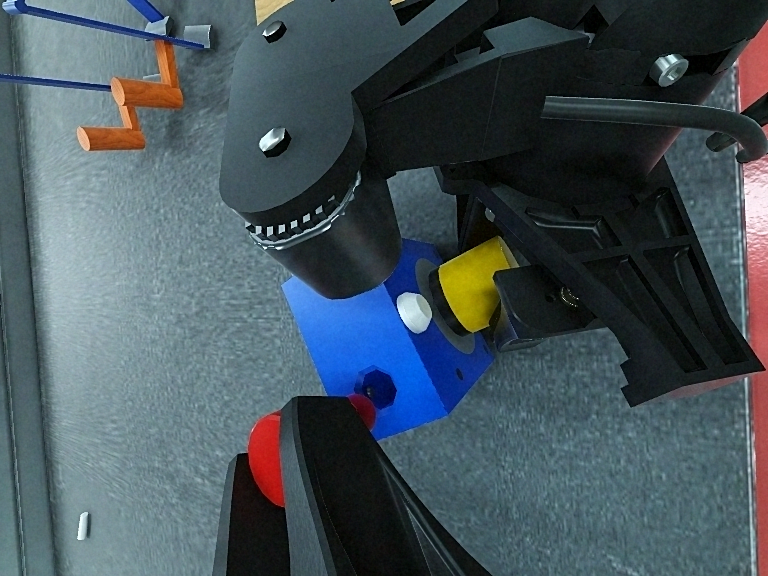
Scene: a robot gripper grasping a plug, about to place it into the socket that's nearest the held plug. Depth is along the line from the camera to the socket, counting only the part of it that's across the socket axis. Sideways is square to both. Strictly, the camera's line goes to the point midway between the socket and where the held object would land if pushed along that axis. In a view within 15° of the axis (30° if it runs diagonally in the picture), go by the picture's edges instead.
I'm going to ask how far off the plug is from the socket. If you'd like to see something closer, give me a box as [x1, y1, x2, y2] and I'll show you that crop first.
[210, 290, 410, 490]
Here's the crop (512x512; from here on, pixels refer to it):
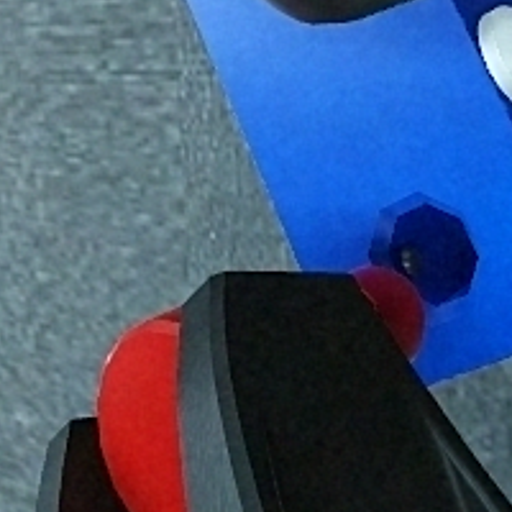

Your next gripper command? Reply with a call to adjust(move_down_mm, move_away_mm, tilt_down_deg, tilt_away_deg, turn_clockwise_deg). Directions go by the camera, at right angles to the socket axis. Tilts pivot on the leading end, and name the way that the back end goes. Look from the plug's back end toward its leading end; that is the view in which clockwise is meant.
adjust(-4.0, 2.6, 2, -1, 0)
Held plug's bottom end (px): (392, 310)
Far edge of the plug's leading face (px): (364, 328)
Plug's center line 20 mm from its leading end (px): (309, 359)
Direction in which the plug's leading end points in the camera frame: [0.51, -0.02, 0.86]
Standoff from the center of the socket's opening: 18 mm
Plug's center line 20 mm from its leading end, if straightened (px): (313, 364)
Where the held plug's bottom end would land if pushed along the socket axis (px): (448, 272)
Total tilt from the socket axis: 2°
